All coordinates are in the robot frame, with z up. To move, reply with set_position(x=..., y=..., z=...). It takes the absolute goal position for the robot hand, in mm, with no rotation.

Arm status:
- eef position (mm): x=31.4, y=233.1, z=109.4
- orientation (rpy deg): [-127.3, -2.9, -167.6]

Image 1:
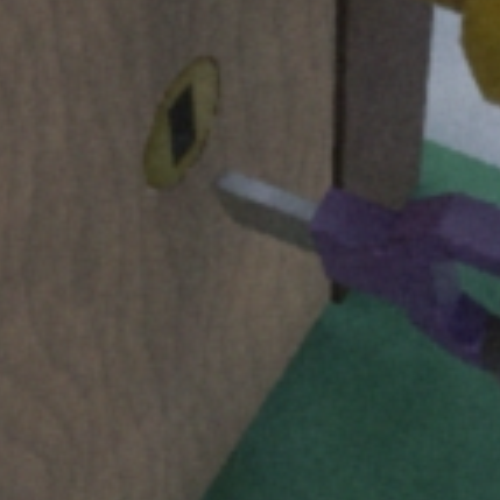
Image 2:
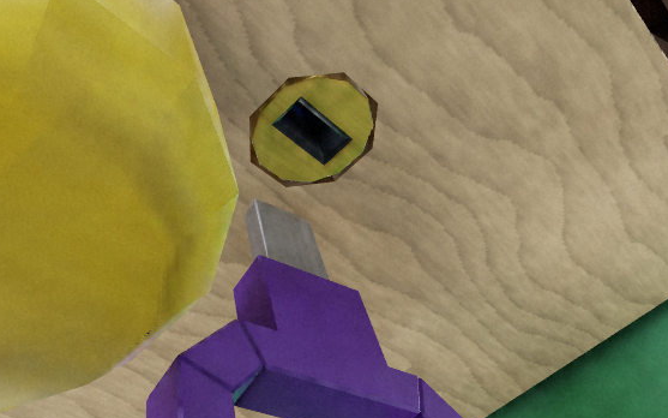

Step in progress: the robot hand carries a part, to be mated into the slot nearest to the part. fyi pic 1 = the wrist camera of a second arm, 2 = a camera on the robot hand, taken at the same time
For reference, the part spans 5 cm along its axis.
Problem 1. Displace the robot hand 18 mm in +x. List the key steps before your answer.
Now at x=31.4, y=233.1, z=109.4
Move by x=18.0, y=0.0, z=0.0
x: 31.4 + 18.0 = 49.4
y: 233.1 + 0.0 = 233.1
z: 109.4 + 0.0 = 109.4
So: set_position(x=49.4, y=233.1, z=109.4)
